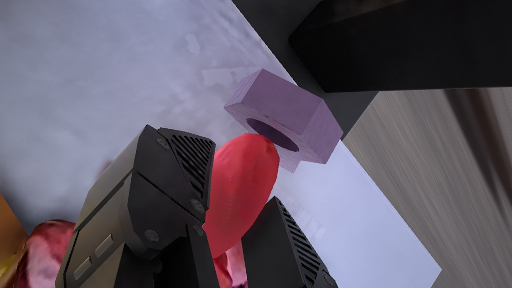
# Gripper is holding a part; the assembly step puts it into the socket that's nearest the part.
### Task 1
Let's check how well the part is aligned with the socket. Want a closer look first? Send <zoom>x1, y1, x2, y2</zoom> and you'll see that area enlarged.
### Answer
<zoom>180, 70, 360, 250</zoom>
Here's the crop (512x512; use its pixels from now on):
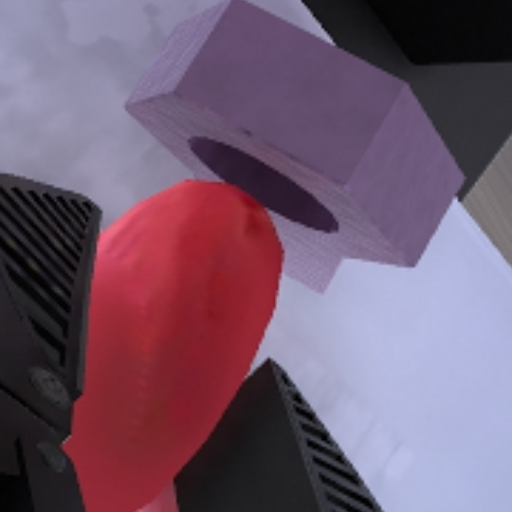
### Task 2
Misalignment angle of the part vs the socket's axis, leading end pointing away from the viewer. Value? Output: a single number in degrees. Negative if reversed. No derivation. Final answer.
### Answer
3
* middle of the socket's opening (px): [262, 186]
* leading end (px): [248, 199]
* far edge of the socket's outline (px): [253, 200]
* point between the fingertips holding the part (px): [137, 334]
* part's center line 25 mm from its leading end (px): [167, 306]
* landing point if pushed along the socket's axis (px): [263, 173]
